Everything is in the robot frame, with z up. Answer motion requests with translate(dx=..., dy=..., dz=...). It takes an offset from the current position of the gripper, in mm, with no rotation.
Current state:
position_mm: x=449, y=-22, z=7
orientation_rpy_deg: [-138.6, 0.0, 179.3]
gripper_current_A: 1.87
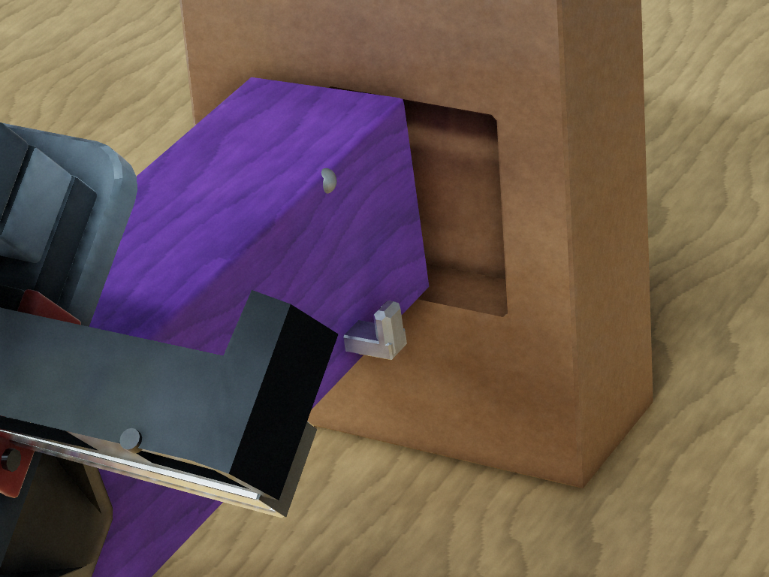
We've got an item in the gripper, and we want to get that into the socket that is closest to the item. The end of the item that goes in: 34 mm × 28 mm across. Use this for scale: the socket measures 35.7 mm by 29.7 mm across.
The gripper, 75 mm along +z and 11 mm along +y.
translate(dx=0, dy=11, dz=75)
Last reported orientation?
[-138.6, 0.0, 179.3]
